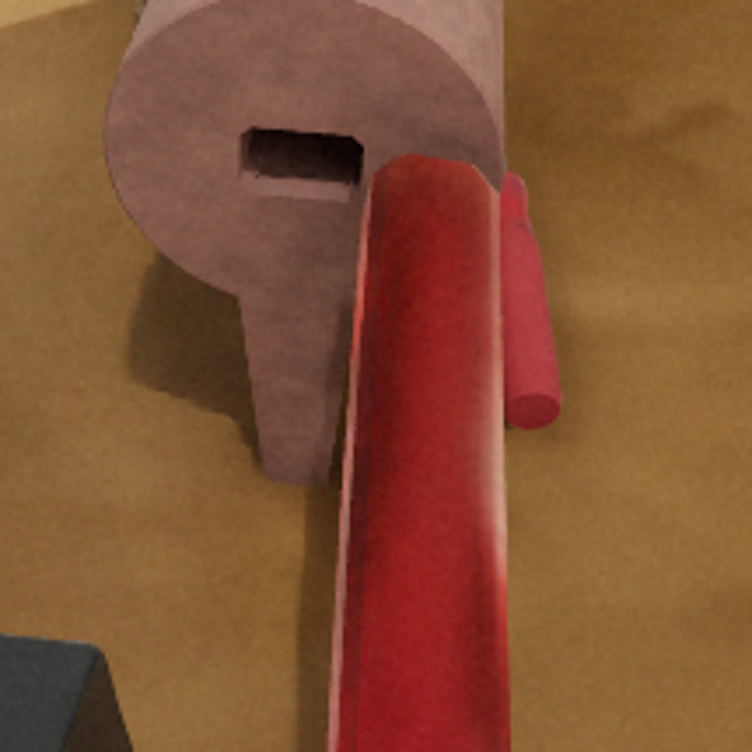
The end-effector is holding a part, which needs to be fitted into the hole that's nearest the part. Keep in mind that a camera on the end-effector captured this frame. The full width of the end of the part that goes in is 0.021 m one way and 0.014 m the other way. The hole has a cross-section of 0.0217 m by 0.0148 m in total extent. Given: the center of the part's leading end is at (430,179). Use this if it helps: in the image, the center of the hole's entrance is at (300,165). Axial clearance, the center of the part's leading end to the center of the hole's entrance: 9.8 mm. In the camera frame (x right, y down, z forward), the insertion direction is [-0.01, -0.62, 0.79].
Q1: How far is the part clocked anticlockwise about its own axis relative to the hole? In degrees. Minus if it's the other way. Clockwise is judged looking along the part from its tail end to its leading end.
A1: -7
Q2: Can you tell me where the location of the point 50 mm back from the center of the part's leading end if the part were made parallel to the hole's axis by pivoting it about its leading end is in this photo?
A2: (417,404)
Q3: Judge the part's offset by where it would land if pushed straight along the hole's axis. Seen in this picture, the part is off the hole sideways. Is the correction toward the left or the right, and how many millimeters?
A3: Toward the left, 22 mm
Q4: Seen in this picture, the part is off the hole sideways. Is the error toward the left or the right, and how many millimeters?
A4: Toward the right, 22 mm
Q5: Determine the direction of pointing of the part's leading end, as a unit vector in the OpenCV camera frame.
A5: [-0.01, -0.70, 0.71]
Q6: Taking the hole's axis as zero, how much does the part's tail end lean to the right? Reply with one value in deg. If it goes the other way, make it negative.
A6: 1
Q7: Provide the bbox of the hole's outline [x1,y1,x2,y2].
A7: [239, 125, 364, 203]
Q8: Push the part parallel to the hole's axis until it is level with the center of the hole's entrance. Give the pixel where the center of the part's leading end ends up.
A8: (433,144)
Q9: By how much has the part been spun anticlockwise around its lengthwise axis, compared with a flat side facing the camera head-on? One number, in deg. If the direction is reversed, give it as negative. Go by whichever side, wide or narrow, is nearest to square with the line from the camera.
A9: -10
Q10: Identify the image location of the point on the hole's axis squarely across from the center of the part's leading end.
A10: (293,200)
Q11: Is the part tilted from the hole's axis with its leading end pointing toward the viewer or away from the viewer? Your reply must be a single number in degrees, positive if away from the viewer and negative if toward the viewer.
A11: -7
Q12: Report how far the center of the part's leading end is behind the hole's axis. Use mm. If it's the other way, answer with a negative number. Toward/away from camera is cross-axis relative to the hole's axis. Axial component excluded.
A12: -8
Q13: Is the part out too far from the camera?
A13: No
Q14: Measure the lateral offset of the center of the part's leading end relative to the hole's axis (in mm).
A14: 24 mm
